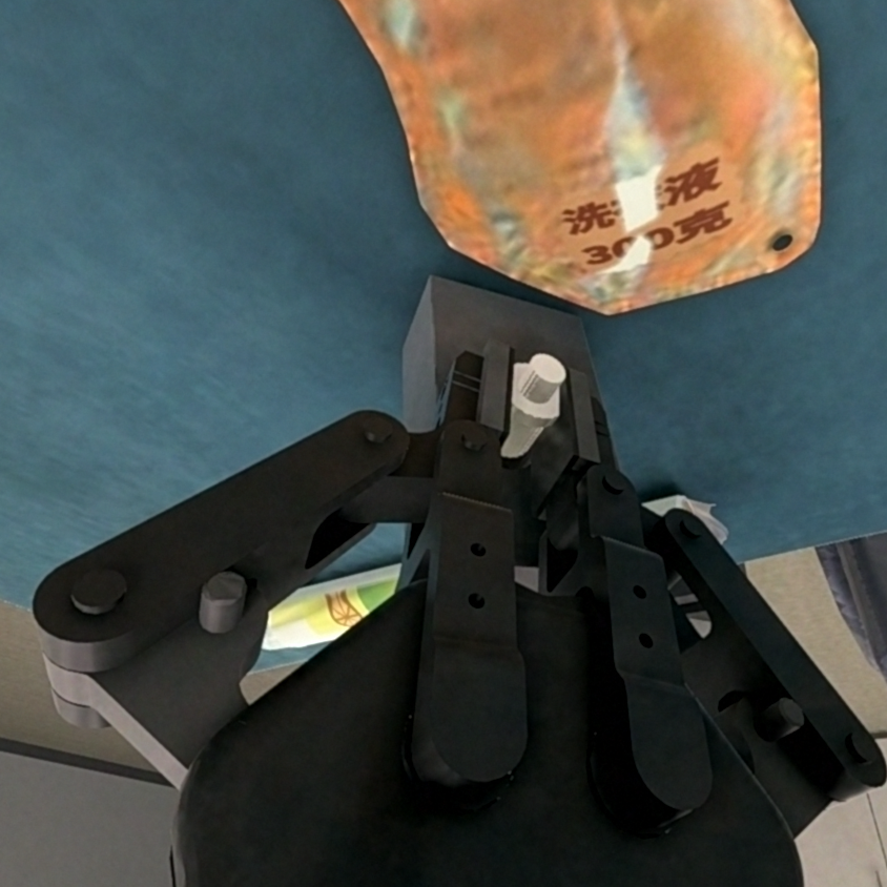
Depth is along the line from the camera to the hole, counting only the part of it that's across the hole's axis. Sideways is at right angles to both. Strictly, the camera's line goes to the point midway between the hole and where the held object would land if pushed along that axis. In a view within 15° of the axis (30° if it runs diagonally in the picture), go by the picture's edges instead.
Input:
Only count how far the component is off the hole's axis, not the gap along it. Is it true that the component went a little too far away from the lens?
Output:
No
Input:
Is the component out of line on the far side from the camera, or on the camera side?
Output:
On the camera side, 1.6 mm.
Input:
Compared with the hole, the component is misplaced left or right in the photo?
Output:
Left
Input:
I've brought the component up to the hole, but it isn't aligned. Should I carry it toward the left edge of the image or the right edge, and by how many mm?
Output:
The right edge, 1.0 mm
